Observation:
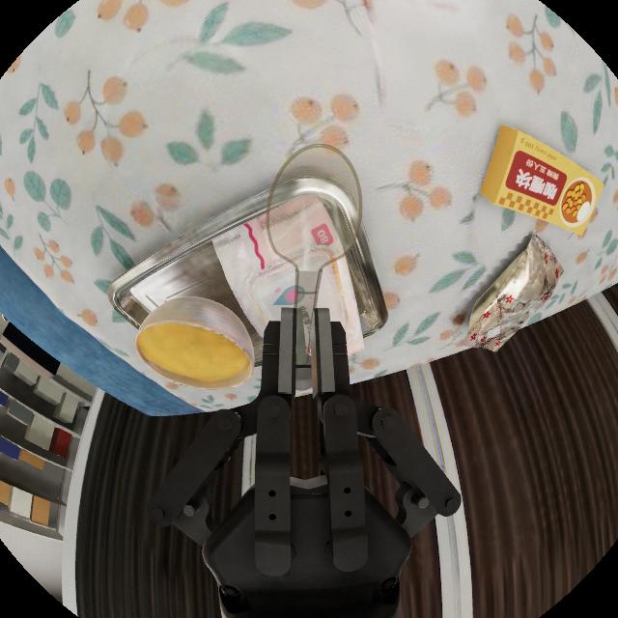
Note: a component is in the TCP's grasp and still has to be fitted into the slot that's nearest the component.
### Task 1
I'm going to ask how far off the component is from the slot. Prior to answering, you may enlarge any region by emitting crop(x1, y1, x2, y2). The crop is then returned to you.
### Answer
crop(240, 310, 340, 410)
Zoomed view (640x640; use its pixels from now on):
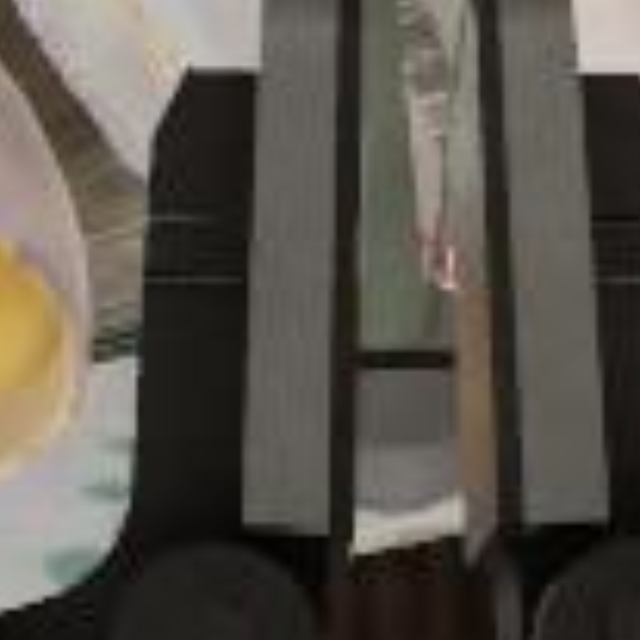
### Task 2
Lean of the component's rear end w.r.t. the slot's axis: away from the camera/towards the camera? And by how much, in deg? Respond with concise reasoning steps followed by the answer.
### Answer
Leading end at (378, 346)
50 mm back along its center line: (405, 76)
If it were straight, that would be at (411, 8)
The difference has a component of 64.7 px towards the camera
At about 9.99 px/mm, that's 64.7 / 9.99 = 6.5 mm
Its rear end leans asin(6.5 / 50) = 7° that way, so its leading end points away from the camera
Final answer: towards, 7°
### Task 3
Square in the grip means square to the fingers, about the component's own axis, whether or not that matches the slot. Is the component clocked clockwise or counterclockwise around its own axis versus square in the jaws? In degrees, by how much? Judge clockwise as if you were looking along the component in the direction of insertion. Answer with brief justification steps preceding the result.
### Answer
Across its leading end, its midline runs from (339, 345) to (418, 346)
Square in the fingers, that would run from (339, 346) to (418, 346)
So it's rolled about 0°
Final answer: 0°
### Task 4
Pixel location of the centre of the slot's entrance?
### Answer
(399, 359)
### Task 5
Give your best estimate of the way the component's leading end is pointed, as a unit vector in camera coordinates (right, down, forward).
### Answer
[-0.07, 0.58, 0.81]
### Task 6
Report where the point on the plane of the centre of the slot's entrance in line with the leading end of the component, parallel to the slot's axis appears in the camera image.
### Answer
(378, 354)
